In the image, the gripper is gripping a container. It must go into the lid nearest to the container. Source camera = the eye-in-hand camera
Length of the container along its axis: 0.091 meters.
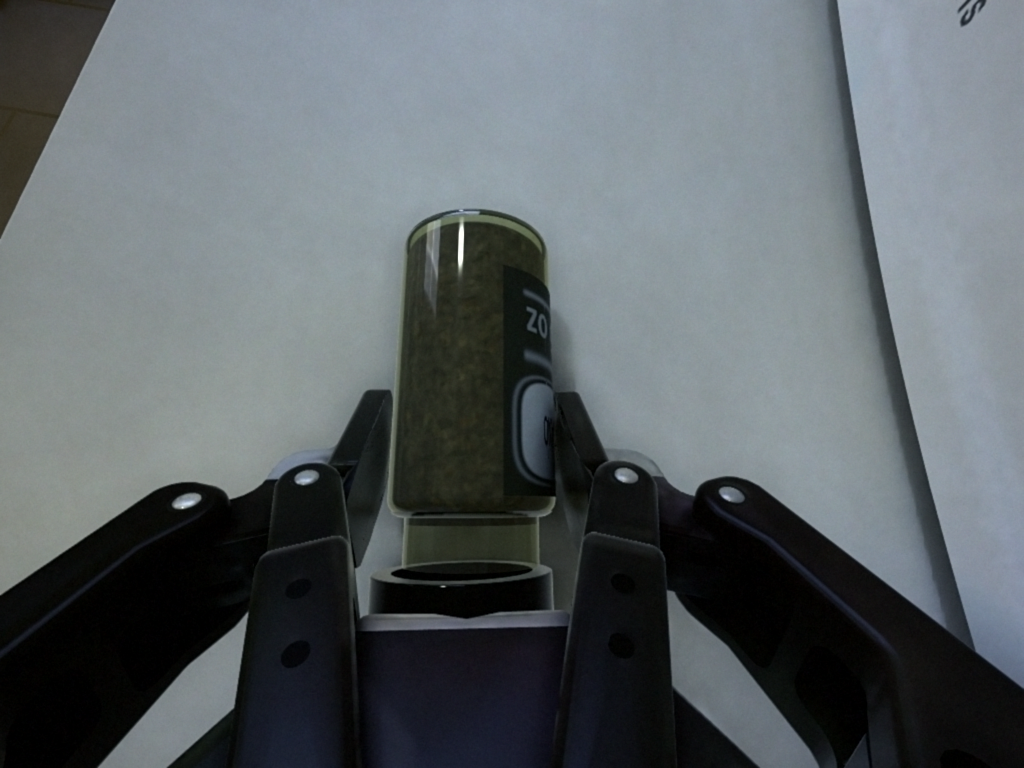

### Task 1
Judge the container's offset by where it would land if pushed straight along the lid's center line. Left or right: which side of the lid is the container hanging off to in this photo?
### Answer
right
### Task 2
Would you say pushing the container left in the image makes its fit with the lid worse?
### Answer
No
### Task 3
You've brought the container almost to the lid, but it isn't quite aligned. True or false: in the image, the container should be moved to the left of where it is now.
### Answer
True
